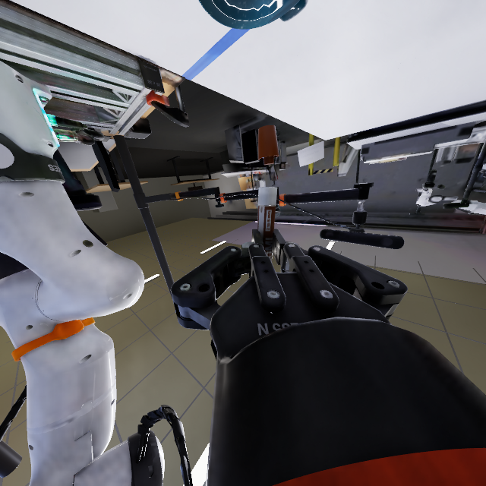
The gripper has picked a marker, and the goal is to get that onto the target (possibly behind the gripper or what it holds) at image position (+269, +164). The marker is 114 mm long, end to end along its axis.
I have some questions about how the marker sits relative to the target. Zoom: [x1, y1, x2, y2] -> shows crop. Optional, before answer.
[210, 140, 310, 240]
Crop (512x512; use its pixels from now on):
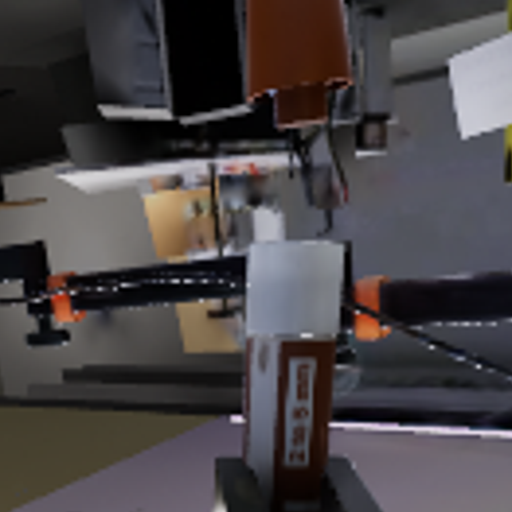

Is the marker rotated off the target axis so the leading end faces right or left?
right

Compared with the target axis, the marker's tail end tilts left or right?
left

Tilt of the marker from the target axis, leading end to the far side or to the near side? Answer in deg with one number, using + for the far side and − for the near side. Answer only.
4.5

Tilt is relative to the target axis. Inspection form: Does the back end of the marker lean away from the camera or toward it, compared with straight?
The back end leans 4.5° toward the camera.

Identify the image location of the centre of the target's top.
[302, 124]

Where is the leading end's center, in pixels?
[296, 243]

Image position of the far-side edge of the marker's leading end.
[296, 245]

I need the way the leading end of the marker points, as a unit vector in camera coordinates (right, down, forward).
[0.01, -0.95, -0.30]

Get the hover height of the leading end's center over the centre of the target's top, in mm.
20 mm

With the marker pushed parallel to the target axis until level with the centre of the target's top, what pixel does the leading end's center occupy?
[287, 126]

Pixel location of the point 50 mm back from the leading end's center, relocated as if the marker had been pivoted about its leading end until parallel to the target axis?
[315, 492]

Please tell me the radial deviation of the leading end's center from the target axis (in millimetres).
3 mm
